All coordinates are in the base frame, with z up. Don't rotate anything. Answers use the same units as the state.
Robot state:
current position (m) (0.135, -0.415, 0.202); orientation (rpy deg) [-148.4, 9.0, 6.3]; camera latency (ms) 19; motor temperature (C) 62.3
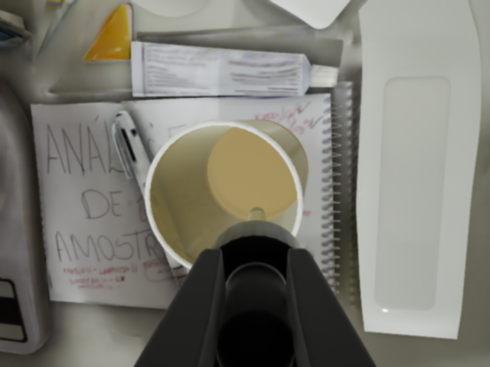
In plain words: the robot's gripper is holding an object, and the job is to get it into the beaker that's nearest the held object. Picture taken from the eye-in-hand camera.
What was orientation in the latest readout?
[-148.4, 9.0, 6.3]
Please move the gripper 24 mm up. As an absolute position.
(0.135, -0.415, 0.226)
